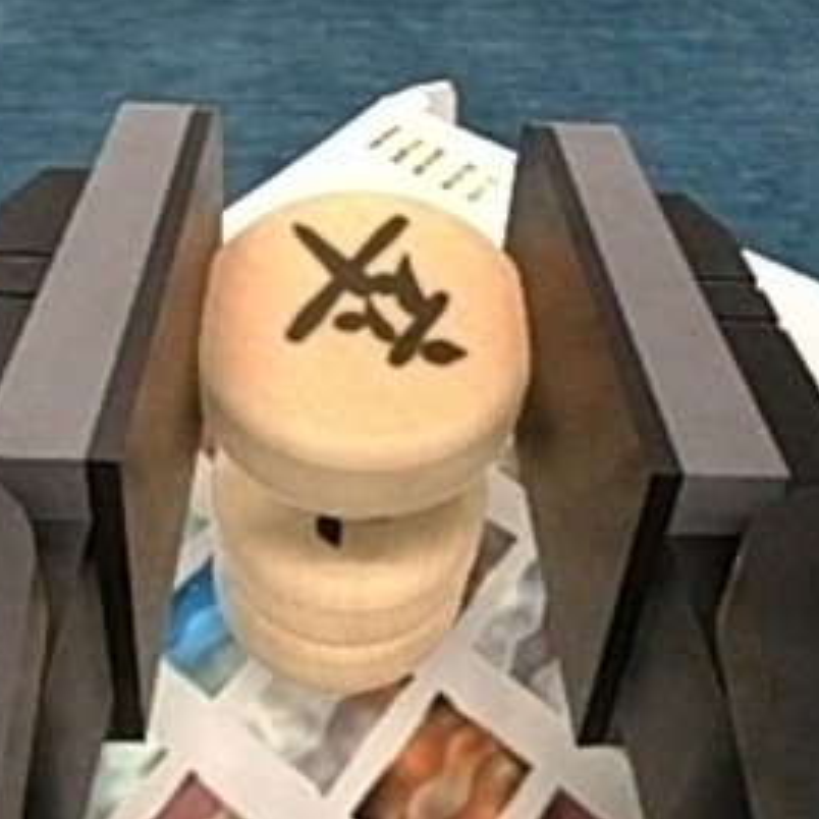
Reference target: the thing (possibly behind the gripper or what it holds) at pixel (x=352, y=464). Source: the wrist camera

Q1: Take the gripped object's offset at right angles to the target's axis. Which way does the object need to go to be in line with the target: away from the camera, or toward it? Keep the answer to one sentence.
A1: It needs to go away from the camera.
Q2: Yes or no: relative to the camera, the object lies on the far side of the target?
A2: No
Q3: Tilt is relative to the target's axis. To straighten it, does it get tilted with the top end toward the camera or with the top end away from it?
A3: Top away
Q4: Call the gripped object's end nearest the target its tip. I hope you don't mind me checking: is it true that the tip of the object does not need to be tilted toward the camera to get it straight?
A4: No
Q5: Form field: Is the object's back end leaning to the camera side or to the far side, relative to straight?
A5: The back end leans 4° to the camera side.
